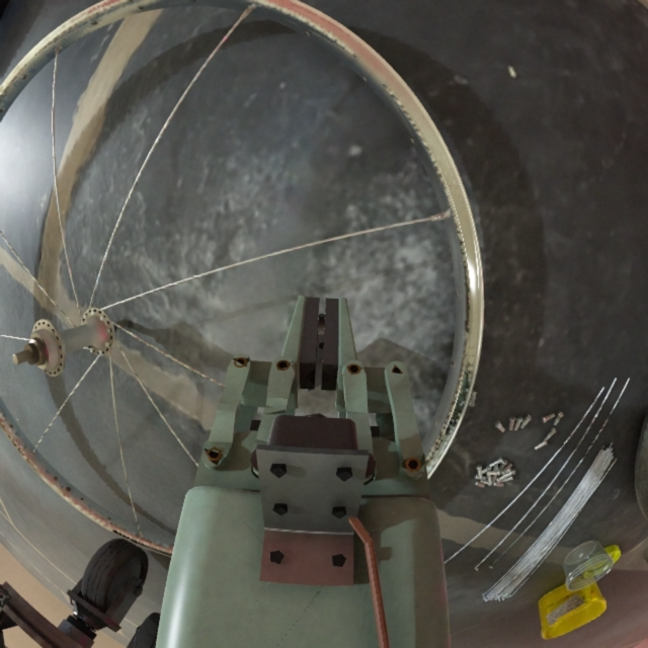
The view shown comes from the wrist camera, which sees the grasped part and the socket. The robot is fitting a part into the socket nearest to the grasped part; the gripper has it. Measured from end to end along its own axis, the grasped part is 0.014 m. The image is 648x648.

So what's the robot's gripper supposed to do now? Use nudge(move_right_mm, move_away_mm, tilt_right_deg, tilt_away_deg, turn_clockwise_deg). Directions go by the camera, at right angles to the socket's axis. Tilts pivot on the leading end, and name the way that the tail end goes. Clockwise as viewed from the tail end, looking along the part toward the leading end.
nudge(2.8, 4.2, 1, 0, 0)

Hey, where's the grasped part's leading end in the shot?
(320, 332)

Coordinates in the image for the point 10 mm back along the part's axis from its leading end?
(321, 319)

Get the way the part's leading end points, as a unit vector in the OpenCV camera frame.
[-0.05, 0.76, 0.65]

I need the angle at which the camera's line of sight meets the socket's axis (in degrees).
45°

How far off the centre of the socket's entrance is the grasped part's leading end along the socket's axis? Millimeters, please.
16.1 mm

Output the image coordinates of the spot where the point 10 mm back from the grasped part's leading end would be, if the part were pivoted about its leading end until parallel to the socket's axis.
(322, 319)

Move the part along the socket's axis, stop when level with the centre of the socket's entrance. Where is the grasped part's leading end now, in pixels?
(319, 349)

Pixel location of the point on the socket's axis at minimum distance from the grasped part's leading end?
(325, 328)
